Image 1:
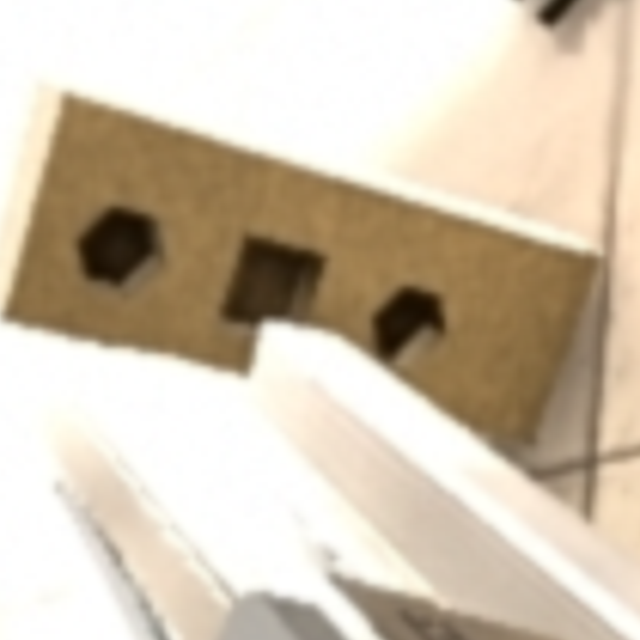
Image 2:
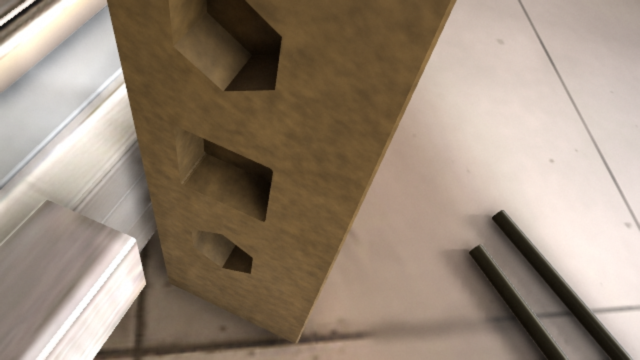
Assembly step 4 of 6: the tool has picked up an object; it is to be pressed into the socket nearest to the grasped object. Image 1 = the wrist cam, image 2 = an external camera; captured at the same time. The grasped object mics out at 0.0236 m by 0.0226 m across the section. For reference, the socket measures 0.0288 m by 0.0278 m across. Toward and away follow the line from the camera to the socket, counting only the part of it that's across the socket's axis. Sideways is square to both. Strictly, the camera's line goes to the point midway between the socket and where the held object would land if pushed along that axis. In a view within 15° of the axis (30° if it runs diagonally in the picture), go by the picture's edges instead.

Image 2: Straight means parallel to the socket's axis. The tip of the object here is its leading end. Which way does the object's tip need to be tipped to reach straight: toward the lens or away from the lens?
Toward the lens, by 4°.

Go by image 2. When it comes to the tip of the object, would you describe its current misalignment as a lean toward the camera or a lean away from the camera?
Away

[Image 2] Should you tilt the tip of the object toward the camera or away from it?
toward

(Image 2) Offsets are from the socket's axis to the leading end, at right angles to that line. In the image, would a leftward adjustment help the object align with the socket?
No

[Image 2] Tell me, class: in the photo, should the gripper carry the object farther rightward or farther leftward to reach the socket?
It should carry it farther rightward.

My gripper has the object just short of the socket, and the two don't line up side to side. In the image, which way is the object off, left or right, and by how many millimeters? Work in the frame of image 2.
Left, 15.1 mm
